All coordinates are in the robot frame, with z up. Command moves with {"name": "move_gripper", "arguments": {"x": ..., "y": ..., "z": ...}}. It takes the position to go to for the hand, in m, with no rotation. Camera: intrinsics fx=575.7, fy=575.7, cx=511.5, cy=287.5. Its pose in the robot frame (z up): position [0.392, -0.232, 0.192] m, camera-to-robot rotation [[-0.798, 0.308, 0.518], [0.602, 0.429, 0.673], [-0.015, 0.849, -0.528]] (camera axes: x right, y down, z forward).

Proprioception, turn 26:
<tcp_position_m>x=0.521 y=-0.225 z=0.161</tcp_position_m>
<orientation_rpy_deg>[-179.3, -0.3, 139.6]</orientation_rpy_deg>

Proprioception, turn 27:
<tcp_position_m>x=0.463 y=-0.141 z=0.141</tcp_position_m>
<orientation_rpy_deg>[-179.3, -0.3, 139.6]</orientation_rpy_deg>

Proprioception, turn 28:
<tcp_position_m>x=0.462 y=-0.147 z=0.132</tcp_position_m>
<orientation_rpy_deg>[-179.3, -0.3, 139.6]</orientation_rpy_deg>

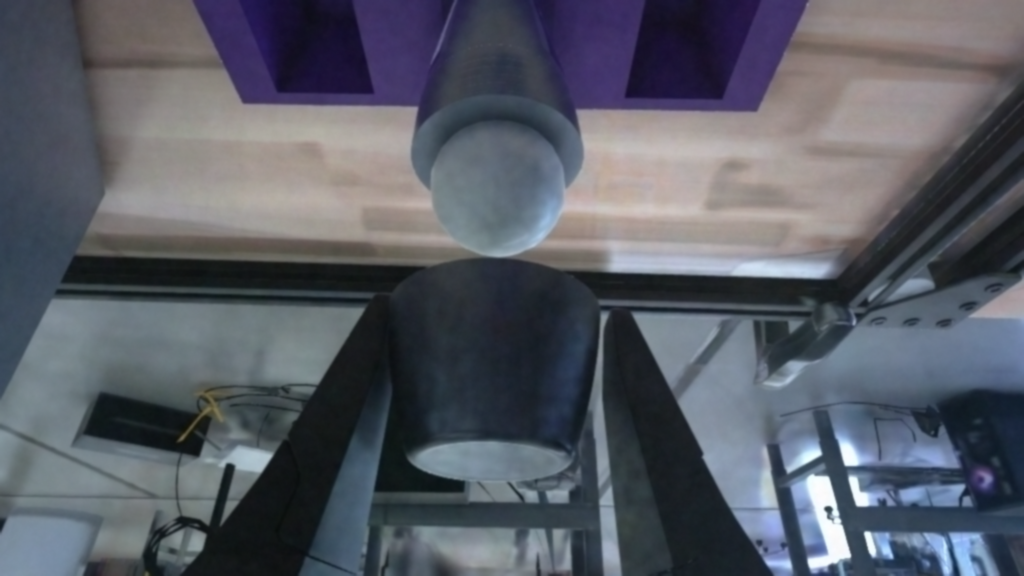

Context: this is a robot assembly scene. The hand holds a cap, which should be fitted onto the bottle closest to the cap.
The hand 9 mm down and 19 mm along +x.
{"name": "move_gripper", "arguments": {"x": 0.481, "y": -0.147, "z": 0.123}}
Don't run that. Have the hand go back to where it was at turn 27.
{"name": "move_gripper", "arguments": {"x": 0.463, "y": -0.141, "z": 0.141}}
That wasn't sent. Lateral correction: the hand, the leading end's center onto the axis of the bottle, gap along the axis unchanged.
{"name": "move_gripper", "arguments": {"x": 0.463, "y": -0.146, "z": 0.132}}
